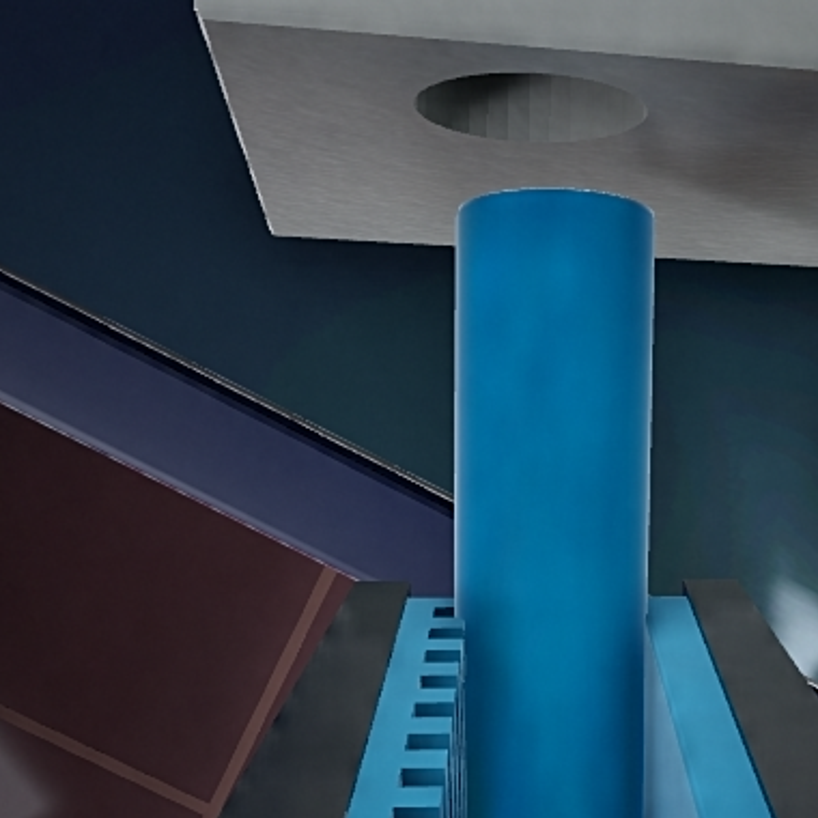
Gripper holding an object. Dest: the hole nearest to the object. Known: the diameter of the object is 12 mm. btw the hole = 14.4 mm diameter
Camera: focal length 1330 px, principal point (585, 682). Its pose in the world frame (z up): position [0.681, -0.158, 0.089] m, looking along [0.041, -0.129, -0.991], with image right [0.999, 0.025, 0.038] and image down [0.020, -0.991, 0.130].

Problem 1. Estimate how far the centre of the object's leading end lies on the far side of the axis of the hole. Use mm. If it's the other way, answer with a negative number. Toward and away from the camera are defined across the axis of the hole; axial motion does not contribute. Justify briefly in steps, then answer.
Leading end at (555, 210), hole at (531, 110)
Gap along the axis ≈ 6.6 mm
Pushed straight in, it lands at (558, 96)
Its miss has a component of 15.1 px to the near side
Scale that way ≈ 4.95 px/mm
Offset = 15.1 / 4.95 = 3.1 mm
Final answer: -3.1
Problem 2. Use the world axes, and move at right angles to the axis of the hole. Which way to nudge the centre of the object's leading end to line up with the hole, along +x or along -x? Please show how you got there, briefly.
Move right ≈ -1.6 mm, along [1.00, 0.00, 0.00]
Move to the far side ≈ 3.1 mm, along [0.00, 0.00, -1.00]
x: -1.6 × 1.0 + 3.1 × 0.0 = -1.6 mm
Final answer: -x
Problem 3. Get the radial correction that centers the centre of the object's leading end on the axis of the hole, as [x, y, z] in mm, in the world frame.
[-1.6, 0.0, -3.1]
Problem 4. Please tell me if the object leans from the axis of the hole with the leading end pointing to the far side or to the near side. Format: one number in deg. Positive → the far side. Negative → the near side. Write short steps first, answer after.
If it were straight, the object would be seen about 78° from end-on
It's seen about 77° from end-on
Its back end leans 78 - 77 = 1° to the near side, so its leading end points to the far side
Final answer: 1
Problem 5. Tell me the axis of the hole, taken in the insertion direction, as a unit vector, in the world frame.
[0.00, 1.00, 0.00]
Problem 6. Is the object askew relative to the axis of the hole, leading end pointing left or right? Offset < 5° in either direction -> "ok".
ok
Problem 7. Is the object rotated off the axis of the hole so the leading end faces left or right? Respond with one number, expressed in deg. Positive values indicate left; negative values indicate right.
1
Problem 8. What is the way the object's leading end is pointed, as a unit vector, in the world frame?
[-0.01, 1.00, -0.01]
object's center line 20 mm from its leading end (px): (551, 543)
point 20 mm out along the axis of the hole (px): (525, 438)
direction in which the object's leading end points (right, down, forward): [0.02, -0.99, -0.12]
